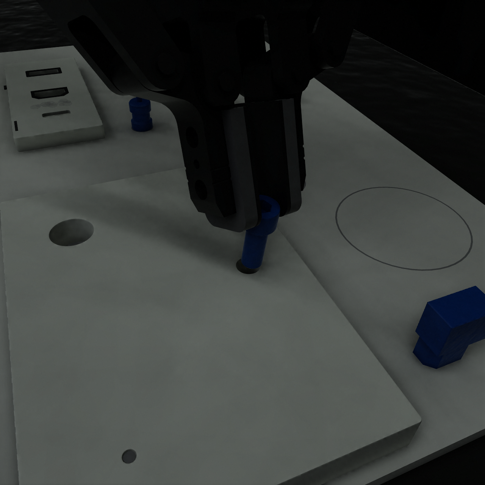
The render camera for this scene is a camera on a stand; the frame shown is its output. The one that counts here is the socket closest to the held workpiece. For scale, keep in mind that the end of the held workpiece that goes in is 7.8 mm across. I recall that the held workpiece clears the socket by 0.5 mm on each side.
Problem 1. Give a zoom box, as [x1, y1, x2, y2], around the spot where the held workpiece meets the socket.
[200, 210, 310, 320]
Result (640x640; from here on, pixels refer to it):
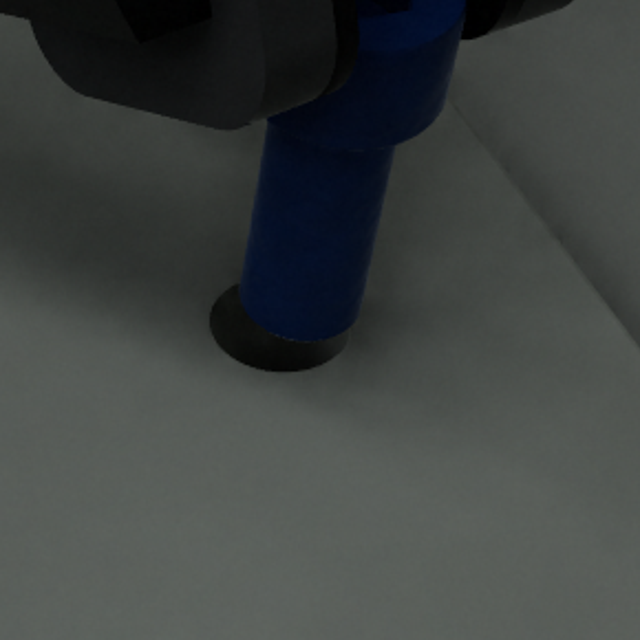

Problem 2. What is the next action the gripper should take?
Swing the held workpiece's back end 5° to the left and 4° away from the viewer, pivoting on its lower end. Move the held workpiece 1.1 mm to the left and 1.1 mm away from the viewer. Then guide it straight in.
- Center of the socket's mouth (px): (281, 320)
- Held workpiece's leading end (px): (299, 300)
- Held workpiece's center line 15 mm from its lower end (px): (332, 128)
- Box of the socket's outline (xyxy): [211, 274, 349, 368]
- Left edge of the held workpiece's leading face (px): (238, 293)
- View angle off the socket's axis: 47°
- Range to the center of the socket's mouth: 17.7 cm
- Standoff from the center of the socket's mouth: 2.8 mm
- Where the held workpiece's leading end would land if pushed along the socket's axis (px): (297, 332)
